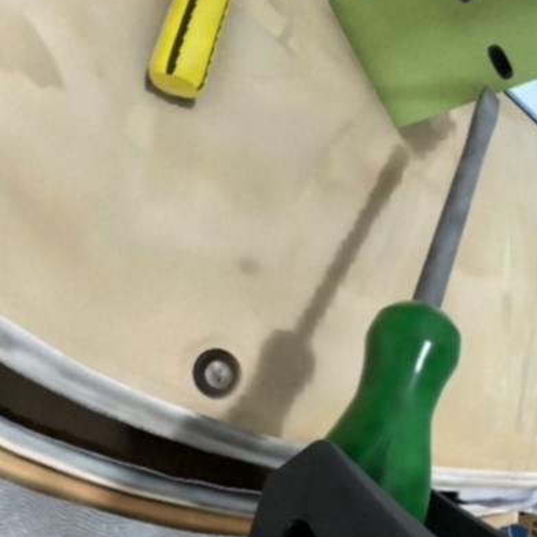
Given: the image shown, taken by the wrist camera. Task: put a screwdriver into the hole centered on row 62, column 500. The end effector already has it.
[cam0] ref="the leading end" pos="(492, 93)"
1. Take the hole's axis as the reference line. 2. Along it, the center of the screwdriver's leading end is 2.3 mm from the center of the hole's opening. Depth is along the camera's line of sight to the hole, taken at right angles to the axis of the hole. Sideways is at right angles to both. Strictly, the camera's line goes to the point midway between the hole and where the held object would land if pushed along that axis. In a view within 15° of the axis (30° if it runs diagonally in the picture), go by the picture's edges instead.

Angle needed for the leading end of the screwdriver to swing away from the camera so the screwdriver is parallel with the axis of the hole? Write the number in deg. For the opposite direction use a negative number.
-4
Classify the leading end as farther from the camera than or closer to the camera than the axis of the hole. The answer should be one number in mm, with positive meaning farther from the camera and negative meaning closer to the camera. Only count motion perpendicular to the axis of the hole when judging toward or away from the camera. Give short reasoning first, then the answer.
Leading end at (492, 93), hole at (500, 62)
Gap along the axis ≈ 2.3 mm
Pushed straight in, it lands at (495, 90)
Its miss has a component of 22.4 px farther from the camera
Scale that way ≈ 2.68 px/mm
Offset = 22.4 / 2.68 = 8.4 mm
=> 8.4
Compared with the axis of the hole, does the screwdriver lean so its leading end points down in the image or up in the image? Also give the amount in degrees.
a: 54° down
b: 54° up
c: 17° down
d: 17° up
d
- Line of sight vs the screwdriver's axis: 37°
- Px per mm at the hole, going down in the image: 3.3
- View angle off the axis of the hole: 34°
